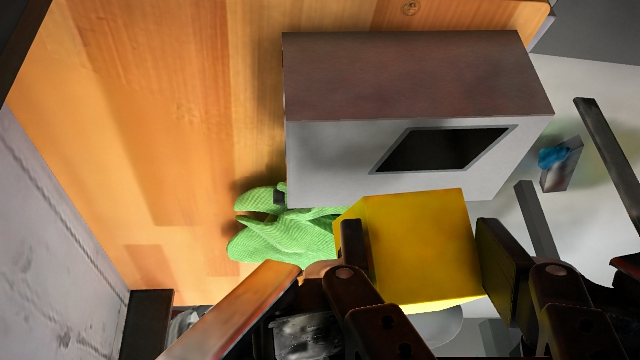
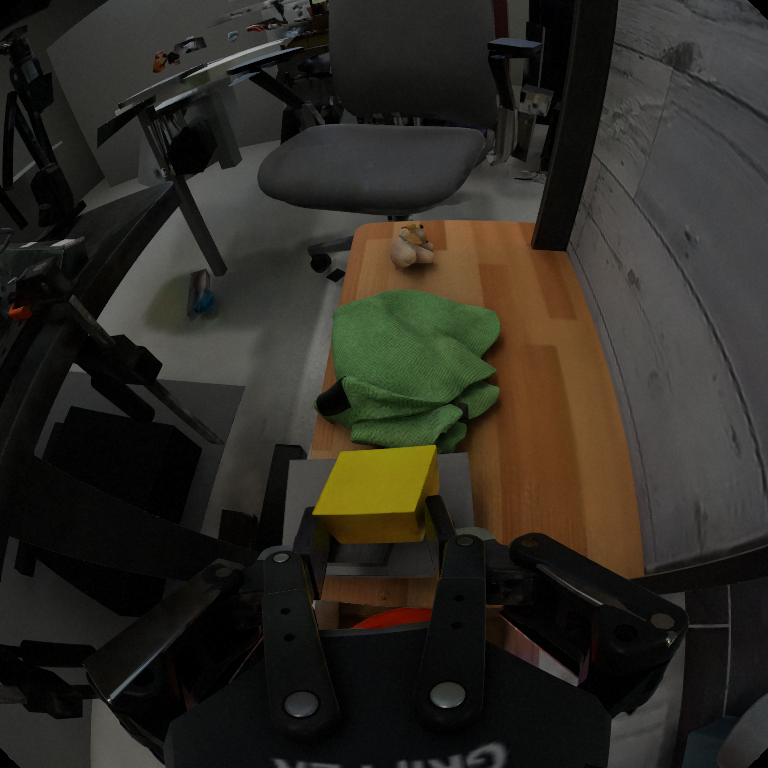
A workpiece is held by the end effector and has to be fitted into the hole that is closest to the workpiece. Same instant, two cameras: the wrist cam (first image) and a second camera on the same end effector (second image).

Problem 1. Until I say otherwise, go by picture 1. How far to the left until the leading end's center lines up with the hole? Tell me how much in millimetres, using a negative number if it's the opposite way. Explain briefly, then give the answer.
Leading end at (393, 205), hole at (438, 151)
Gap along the axis ≈ 21.4 mm
Pushed straight in, it lands at (385, 162)
Its miss has a component of 54.6 px to the left
Scale that way ≈ 2.41 px/mm
Offset = 54.6 / 2.41 = 22.7 mm
So: -22.7
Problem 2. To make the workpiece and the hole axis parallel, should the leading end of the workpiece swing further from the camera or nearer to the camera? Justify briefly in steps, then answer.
If it were straight, the workpiece would be seen about 62° from end-on
It's seen about 71° from end-on
Its tail end leans 71 - 62 = 9° further from the camera, so its leading end points nearer to the camera
So: further
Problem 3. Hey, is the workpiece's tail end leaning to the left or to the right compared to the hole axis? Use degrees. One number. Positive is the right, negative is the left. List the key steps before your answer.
Leading end at (393, 205)
30 mm back along its center line: (408, 279)
If it were straight, that would be at (406, 276)
The difference has a component of 0.5 px to the right
At about 2.71 px/mm, that's 0.5 / 2.71 = 0.2 mm
Its tail end leans asin(0.2 / 30) = 0° that way
So: 0
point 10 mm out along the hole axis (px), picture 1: (443, 170)
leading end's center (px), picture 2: (390, 515)
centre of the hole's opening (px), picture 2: (353, 536)
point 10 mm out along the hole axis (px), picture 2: (350, 533)
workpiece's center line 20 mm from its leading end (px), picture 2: (383, 500)
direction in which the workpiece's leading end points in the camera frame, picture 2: [0.17, 0.63, 0.75]
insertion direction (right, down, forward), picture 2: [0.11, 0.53, 0.84]
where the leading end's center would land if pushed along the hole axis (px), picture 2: (394, 523)
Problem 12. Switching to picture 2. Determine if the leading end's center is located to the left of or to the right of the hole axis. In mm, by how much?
21.6 mm right
